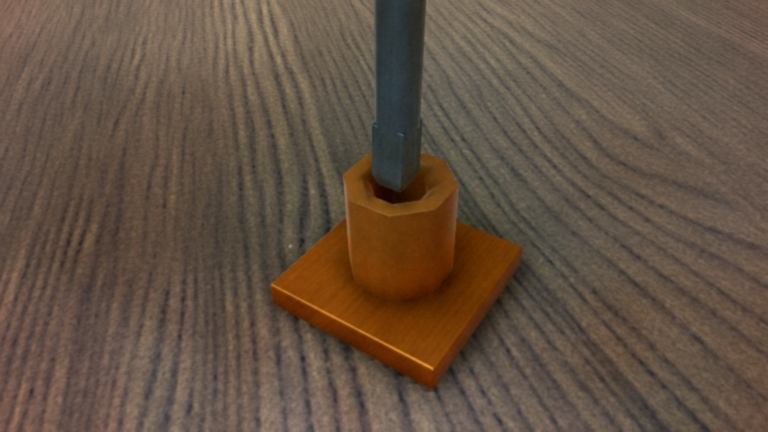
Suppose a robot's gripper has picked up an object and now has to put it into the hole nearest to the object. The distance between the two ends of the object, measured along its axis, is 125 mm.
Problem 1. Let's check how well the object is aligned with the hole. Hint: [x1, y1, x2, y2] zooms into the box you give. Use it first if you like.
[290, 30, 520, 260]
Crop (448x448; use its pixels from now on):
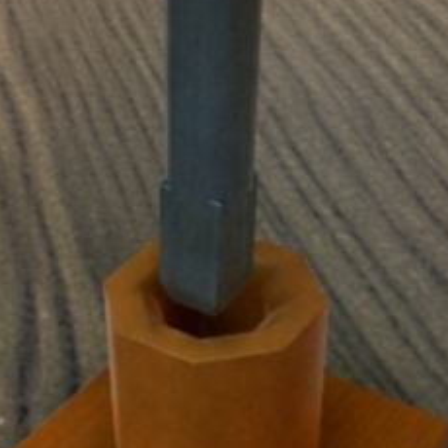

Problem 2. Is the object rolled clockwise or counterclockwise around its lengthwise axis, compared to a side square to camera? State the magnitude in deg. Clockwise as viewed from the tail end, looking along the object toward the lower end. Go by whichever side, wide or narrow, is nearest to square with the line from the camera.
Clockwise, 31°

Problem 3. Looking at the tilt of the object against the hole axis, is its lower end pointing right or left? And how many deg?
Left, 1°

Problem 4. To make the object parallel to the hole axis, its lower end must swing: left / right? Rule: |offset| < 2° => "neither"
neither

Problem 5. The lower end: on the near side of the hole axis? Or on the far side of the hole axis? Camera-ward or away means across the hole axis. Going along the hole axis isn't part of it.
Near side
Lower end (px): (206, 297)
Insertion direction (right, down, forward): [0.02, 0.77, 0.63]
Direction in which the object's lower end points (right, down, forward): [0.00, 0.77, 0.64]

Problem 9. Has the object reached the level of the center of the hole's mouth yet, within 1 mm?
No
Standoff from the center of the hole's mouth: 3.2 mm
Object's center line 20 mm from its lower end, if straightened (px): (205, 144)
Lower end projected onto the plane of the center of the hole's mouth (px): (206, 318)
